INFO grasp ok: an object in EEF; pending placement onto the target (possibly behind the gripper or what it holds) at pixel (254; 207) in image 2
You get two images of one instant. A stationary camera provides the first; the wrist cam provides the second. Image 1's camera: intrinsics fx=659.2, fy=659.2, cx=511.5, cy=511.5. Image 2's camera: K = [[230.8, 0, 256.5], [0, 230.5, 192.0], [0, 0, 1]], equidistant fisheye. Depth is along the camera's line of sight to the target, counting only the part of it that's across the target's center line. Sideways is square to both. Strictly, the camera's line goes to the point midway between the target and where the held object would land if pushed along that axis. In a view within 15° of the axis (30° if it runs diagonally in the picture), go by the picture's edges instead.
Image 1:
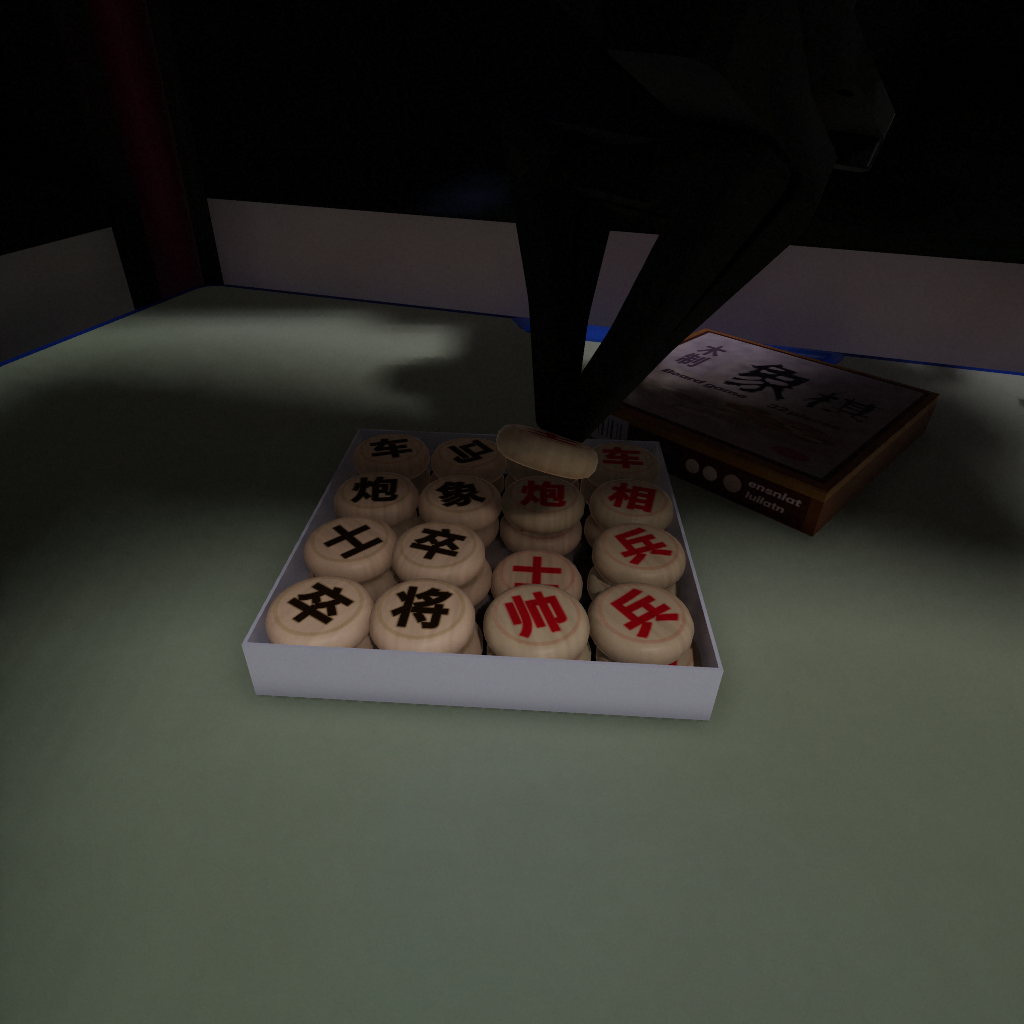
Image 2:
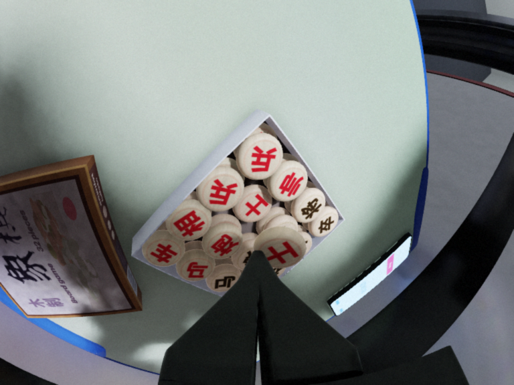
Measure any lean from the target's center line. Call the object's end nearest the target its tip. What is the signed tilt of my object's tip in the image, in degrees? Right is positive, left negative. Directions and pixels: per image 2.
24°

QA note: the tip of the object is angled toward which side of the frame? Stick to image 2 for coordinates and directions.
Right

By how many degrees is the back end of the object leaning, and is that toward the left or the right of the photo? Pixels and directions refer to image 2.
24°, toward the left.
